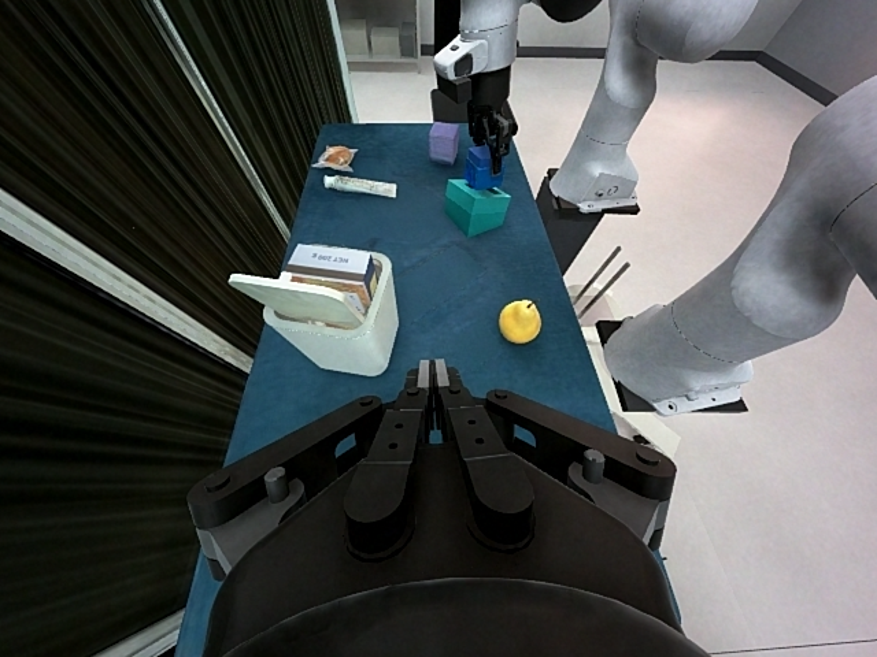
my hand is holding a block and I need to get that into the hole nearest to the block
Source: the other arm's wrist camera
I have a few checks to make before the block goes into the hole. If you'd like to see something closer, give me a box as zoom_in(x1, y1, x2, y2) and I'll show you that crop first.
zoom_in(410, 120, 550, 260)
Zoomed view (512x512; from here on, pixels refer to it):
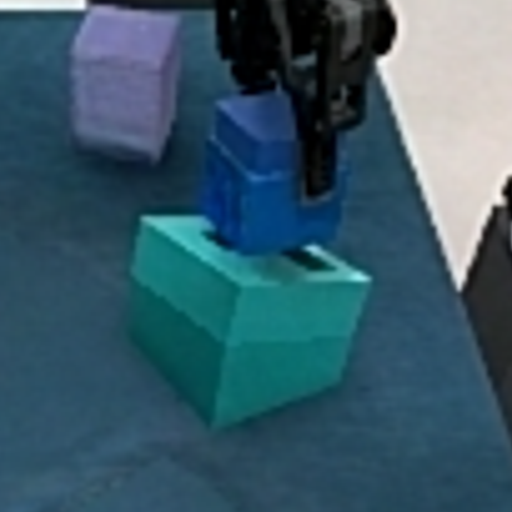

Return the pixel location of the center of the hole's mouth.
[269, 251]

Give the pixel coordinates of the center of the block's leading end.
[266, 224]

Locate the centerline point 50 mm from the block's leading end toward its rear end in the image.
[279, 134]

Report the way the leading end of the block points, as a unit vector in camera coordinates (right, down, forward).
[-0.02, 0.60, 0.80]

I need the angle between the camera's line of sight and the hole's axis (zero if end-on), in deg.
74.9°

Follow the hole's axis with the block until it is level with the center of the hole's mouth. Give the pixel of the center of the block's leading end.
[261, 243]

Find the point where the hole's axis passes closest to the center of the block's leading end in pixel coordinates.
[275, 232]

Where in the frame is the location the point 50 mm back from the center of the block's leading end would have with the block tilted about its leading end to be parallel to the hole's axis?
[291, 131]

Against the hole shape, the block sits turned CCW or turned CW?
CW

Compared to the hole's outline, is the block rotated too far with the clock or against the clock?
with

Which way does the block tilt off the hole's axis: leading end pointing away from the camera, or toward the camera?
Away

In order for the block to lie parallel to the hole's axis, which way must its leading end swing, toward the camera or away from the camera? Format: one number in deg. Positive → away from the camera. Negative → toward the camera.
-10.9

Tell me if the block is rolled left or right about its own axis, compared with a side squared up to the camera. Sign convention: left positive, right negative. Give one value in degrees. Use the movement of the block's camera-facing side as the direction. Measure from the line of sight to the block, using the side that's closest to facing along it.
-30.9

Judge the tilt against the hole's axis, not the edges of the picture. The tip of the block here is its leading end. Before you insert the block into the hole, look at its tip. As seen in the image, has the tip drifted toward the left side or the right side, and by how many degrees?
The right side, 6.8 degrees

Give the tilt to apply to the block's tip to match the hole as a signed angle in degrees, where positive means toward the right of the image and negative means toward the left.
-6.8°
